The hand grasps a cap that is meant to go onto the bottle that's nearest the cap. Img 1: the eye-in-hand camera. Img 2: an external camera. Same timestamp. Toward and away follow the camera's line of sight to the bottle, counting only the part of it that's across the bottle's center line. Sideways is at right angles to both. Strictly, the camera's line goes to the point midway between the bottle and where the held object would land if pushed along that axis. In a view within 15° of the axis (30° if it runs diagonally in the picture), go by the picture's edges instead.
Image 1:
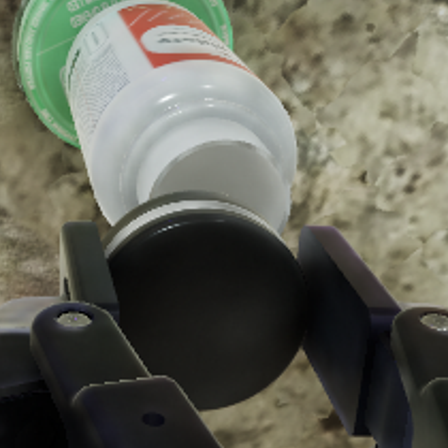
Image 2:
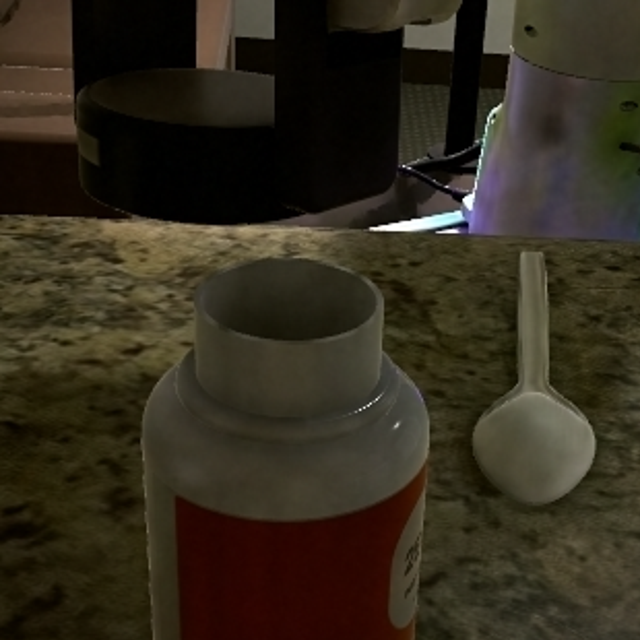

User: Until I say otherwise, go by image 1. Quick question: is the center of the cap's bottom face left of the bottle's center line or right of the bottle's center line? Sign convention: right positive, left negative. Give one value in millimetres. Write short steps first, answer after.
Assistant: Leading end at [188, 284], bottle at [219, 208]
Gap along the axis ≈ 19.3 mm
Pushed straight on, it lands at [169, 239]
Its miss has a component of 58.4 px left
Scale that way ≈ 4.64 px/mm
Offset = 58.4 / 4.64 = 12.6 mm
Answer: -12.6

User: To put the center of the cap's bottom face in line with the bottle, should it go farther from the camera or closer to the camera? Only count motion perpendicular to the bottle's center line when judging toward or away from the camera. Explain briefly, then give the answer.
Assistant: Image 1: leading end at [188, 284], bottle at [219, 208]
Image 2: leading end at [211, 184], bottle at [289, 298]
Let g be the gap along the axis, d the offset away from image 1's camera, and s the offset to the right in image 1
s ≈ -12.6 mm
In image 1 it looks 10.0 mm out along the axis: 0.49 g + 0.87 d + 0.06 s = 10.0
In image 2 it looks 17.8 mm out along the axis: 0.89 g - 0.45 d - 0.11 s = 17.8
Solving: g = 19.2 mm, d = 1.5 mm
Answer: closer

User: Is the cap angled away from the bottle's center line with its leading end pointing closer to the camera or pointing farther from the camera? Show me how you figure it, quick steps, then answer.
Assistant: Leading end at [188, 284]
10 mm back along its center line: [198, 308]
If it were straight, that would be at [200, 311]
The difference has a component of 4.2 px closer to the camera
At about 4.57 px/mm, that's 4.2 / 4.57 = 0.9 mm
Its tail end leans asin(0.9 / 10) = 5° that way, so its leading end points farther from the camera
Answer: farther
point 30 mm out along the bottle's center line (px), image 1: [260, 278]
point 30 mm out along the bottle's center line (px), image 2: [292, 128]
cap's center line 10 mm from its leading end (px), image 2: [211, 123]
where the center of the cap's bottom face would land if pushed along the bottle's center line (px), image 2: [213, 292]
